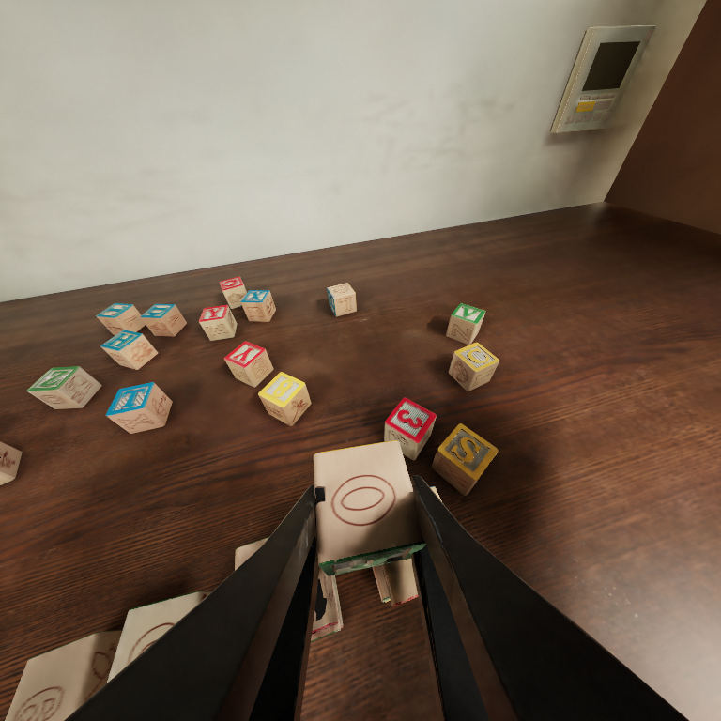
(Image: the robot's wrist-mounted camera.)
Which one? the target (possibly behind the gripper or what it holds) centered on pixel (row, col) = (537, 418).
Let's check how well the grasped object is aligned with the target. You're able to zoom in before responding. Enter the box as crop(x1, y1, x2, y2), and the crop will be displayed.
crop(260, 330, 580, 650)
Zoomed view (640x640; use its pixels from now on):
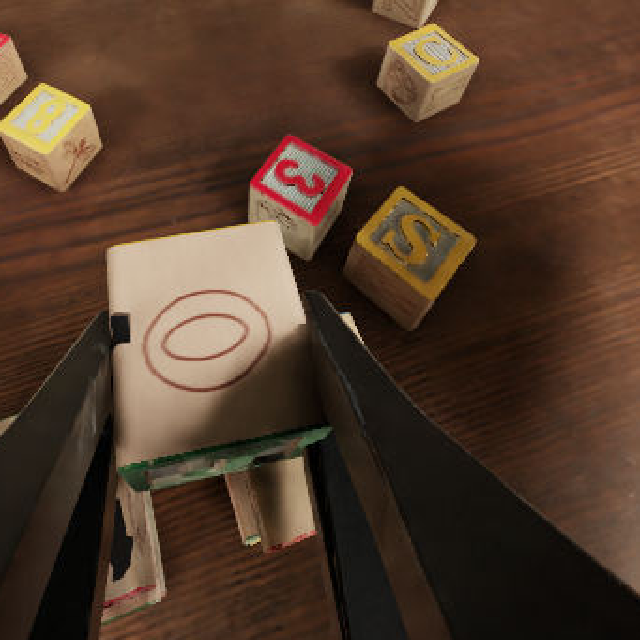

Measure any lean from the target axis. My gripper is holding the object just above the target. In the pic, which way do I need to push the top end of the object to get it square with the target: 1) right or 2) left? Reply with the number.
2

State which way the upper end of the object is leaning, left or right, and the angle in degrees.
Right, 3 degrees

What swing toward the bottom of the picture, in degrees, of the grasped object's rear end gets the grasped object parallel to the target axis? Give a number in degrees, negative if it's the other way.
0
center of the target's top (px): (316, 414)
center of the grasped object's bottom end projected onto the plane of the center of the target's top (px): (207, 380)

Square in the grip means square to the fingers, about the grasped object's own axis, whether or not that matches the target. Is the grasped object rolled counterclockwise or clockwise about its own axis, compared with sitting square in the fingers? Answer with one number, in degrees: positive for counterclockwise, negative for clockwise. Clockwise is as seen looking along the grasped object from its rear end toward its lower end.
+8
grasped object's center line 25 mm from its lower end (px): (209, 334)
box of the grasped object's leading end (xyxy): [123, 283, 305, 494]

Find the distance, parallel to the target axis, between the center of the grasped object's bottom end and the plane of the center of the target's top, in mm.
Can't tell exactly when looking along the axis: roughly 1 to 14 mm. A look from the side would settle it.
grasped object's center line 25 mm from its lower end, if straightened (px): (200, 333)
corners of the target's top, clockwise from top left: (216, 354), (349, 308), (433, 486), (273, 552)
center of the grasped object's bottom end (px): (206, 375)
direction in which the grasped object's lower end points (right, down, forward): [-0.01, 0.69, 0.72]

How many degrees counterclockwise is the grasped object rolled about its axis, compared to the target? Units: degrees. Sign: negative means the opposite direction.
-7

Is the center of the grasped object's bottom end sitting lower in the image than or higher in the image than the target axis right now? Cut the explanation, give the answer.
higher

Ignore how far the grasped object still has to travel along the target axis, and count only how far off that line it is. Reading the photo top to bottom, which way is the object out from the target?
Toward the top
